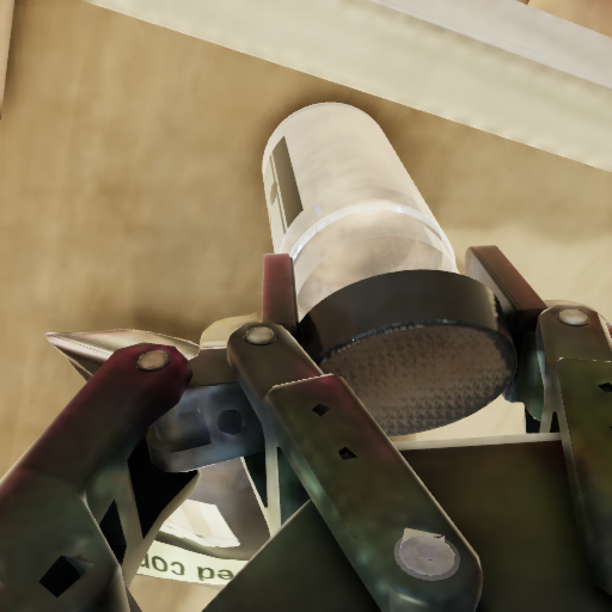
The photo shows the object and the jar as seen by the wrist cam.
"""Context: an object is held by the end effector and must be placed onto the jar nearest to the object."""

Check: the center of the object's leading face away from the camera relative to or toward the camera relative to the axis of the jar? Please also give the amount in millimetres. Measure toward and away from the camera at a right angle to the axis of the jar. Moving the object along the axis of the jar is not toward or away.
0.5 mm toward
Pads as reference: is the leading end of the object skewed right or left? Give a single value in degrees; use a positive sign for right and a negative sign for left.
-2
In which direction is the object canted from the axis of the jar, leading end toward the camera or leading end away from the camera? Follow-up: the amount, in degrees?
19° toward
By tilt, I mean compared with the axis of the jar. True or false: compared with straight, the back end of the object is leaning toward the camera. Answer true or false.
false
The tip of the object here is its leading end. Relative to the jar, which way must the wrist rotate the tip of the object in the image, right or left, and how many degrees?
Left, 6 degrees
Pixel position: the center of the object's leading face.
[396, 336]
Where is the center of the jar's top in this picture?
[380, 314]
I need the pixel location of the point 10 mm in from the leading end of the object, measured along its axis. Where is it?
[405, 377]
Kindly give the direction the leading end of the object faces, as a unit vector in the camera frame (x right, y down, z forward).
[-0.10, -0.79, 0.60]
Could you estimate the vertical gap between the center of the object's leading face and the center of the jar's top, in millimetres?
10.1
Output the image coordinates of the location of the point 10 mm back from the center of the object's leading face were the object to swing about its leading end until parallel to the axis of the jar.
[406, 365]
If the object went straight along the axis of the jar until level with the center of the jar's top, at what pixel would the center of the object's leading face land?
[386, 310]
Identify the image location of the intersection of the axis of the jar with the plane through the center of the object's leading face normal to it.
[389, 341]
